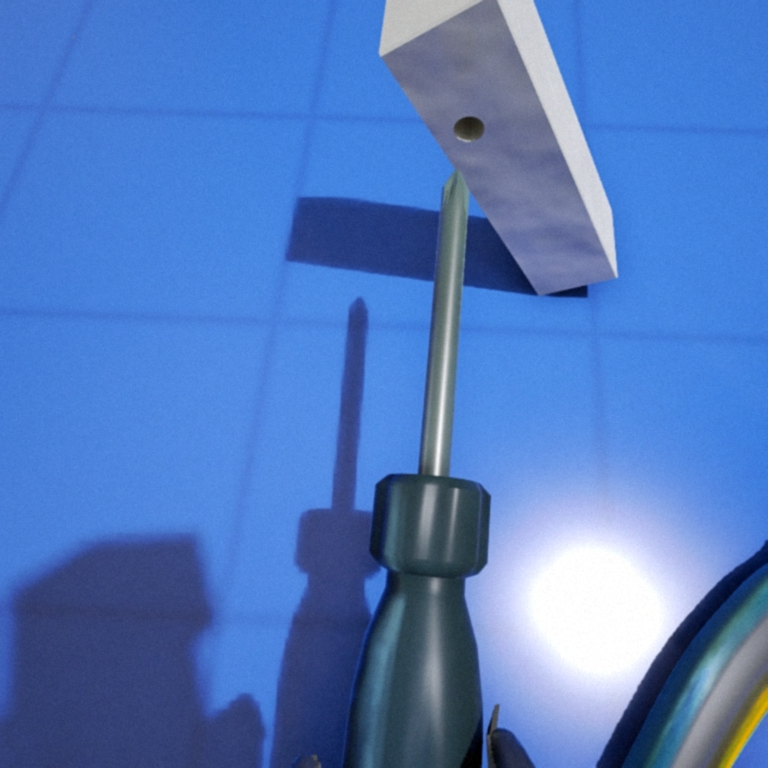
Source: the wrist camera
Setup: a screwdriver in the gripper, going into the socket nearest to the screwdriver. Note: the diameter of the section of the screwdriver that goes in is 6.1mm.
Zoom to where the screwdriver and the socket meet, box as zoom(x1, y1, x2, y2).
zoom(380, 100, 610, 330)
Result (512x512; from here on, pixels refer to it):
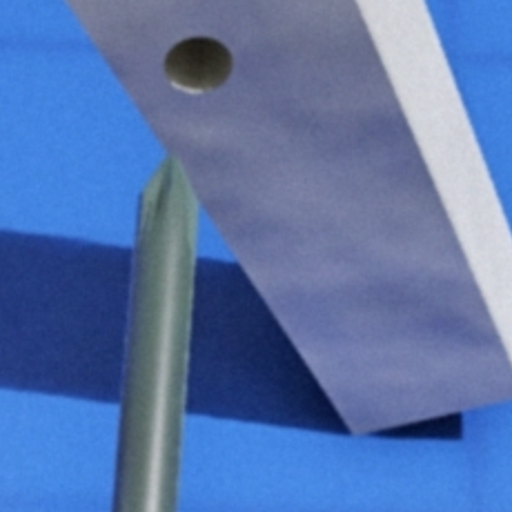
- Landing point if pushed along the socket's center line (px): (175, 87)
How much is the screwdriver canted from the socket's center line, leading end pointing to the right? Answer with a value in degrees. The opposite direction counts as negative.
1
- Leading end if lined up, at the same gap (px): (194, 137)
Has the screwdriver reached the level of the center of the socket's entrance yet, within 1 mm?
No
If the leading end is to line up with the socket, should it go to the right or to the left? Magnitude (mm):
2.2 mm right
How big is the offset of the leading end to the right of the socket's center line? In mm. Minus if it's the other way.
-2.2
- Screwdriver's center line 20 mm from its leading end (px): (158, 336)
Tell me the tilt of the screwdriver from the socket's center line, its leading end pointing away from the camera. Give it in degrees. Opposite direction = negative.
-8
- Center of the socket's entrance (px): (198, 65)
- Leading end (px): (171, 158)
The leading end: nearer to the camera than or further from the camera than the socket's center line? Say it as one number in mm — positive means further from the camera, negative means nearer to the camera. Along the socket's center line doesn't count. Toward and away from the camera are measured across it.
2.7
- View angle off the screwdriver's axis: 53°
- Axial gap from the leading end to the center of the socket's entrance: 9.7 mm
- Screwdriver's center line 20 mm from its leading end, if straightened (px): (162, 320)
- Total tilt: 8°
